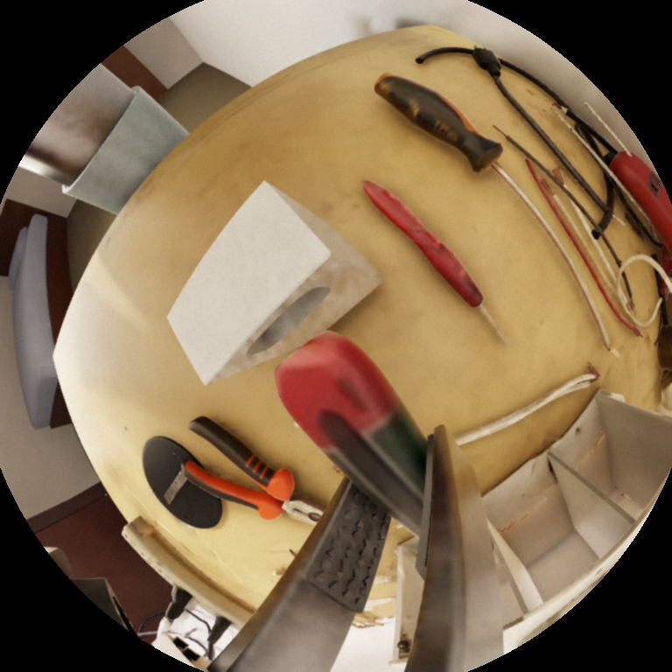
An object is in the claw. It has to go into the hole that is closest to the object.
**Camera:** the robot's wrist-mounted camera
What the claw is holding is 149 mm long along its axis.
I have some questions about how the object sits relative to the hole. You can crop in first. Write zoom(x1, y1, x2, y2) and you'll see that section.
zoom(150, 220, 530, 600)
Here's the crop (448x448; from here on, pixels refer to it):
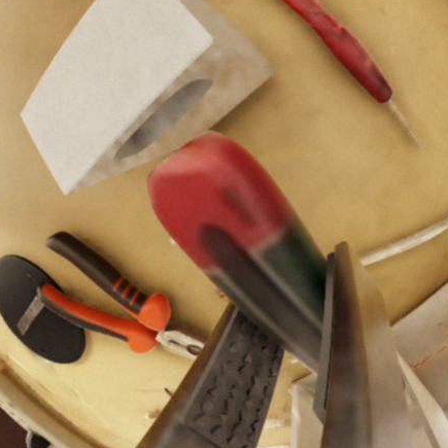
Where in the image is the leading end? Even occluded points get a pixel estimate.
(176, 152)
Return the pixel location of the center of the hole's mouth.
(162, 121)
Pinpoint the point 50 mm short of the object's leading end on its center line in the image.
(288, 289)
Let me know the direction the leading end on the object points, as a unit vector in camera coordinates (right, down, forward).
[-0.61, -0.79, 0.00]
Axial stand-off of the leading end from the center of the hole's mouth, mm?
9.5 mm
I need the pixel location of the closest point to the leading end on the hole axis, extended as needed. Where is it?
(183, 149)
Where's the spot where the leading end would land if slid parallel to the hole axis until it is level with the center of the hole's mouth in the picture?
(155, 123)
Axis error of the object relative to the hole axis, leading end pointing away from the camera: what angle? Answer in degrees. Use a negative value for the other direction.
-4.8
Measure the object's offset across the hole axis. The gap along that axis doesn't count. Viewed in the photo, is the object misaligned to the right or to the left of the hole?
Left
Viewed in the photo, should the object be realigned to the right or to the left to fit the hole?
Right
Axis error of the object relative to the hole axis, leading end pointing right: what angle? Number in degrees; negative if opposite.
-0.4
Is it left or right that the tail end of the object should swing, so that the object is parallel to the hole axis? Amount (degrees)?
left, 0.4°
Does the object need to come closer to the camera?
No.
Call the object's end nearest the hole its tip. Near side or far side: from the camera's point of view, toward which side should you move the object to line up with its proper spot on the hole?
Far side
